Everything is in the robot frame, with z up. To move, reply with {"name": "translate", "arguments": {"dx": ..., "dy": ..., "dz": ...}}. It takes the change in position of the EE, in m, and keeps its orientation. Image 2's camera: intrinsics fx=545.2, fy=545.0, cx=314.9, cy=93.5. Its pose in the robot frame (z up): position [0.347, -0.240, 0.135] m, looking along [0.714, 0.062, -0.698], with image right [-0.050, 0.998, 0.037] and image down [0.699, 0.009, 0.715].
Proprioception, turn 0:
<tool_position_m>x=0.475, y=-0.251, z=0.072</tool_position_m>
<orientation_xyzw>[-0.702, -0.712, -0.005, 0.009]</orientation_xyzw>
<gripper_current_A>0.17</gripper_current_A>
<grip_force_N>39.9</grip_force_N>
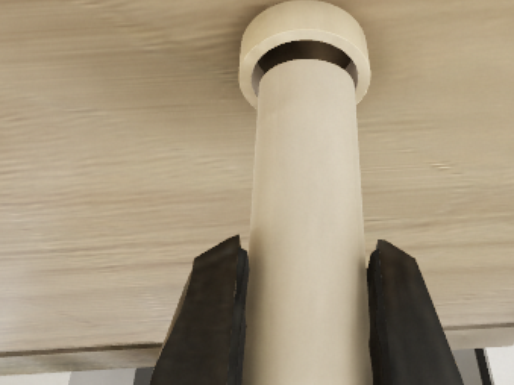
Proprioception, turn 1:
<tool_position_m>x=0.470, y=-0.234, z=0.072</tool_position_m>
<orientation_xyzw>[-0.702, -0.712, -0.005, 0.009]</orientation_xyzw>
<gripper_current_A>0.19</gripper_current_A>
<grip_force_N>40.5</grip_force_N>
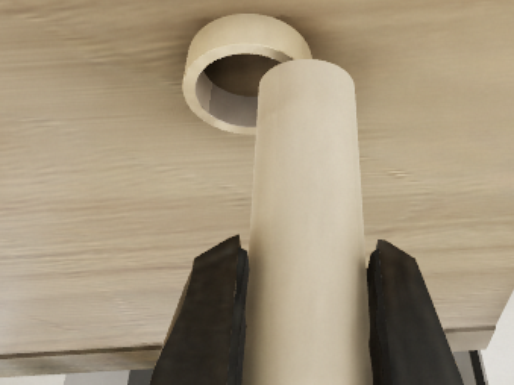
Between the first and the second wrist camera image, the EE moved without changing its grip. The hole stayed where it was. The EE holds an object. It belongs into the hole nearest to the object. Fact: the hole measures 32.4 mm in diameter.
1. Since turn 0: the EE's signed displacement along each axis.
x=-0.005, y=0.017, z=0.000
